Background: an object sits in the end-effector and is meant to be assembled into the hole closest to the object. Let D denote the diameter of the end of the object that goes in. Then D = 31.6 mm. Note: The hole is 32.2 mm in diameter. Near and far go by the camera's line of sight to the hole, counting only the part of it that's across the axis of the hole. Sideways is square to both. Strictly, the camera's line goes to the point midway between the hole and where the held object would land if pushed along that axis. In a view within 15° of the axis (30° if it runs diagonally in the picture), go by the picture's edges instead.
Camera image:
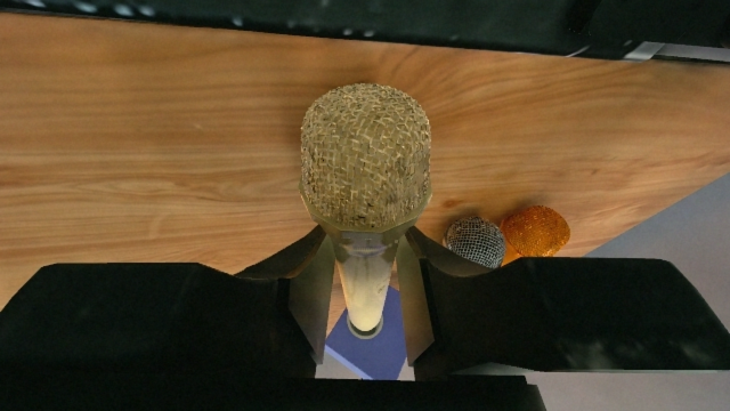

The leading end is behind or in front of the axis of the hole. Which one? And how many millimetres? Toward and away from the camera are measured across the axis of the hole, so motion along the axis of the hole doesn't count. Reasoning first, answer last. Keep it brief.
Leading end at (365, 318), hole at (365, 318)
Gap along the axis ≈ 1.8 mm
Pushed straight in, it lands at (365, 318)
Its miss has a component of 0.3 px away from the viewer
Scale that way ≈ 1.01 px/mm
Offset = 0.3 / 1.01 = 0.3 mm
=> Behind, 0.3 mm

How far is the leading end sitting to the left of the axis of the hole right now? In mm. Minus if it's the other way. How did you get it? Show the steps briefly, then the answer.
Leading end at (365, 318), hole at (365, 318)
Gap along the axis ≈ 1.8 mm
Pushed straight in, it lands at (365, 318)
Its miss has a component of 0.3 px to the left
Scale that way ≈ 0.98 px/mm
Offset = 0.3 / 0.98 = 0.3 mm
=> 0.3

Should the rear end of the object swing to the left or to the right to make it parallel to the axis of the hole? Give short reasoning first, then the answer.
Leading end at (365, 318)
50 mm back along its center line: (365, 302)
If it were straight, that would be at (371, 303)
The difference has a component of 5.7 px to the left
At about 1.16 px/mm, that's 5.7 / 1.16 = 4.9 mm
Its rear end leans asin(4.9 / 50) = 6° that way, so its leading end points to the right
=> Right

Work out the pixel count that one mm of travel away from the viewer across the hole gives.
1.0

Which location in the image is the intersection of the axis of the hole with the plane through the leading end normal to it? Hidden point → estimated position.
(365, 318)
